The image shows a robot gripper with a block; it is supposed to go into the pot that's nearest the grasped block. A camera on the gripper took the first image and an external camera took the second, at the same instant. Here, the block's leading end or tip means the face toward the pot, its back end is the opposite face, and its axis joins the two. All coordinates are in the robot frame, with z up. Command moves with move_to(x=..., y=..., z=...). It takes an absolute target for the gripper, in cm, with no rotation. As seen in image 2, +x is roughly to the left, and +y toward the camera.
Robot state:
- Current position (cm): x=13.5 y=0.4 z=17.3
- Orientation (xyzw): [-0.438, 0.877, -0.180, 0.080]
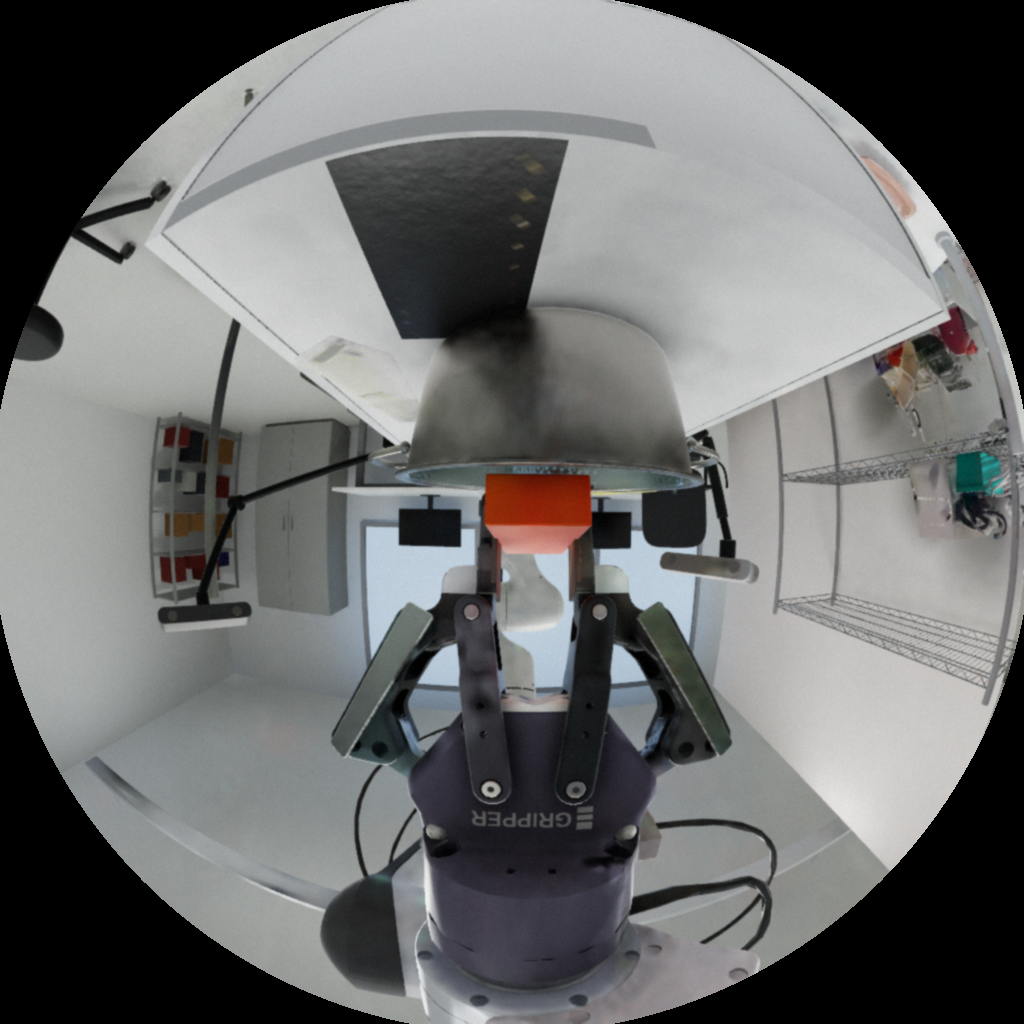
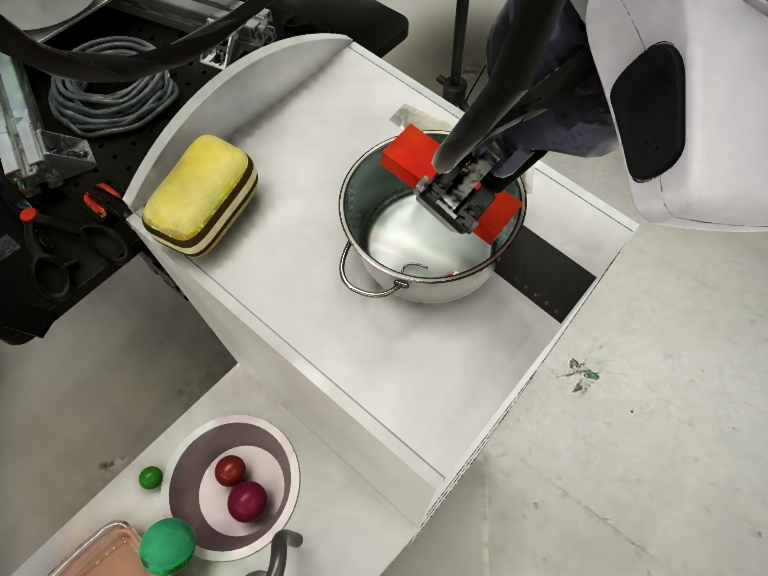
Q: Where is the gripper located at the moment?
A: x=13.5 y=0.4 z=17.3
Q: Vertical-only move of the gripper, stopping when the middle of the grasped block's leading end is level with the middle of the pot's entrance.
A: move_to(x=13.5, y=0.4, z=16.3)
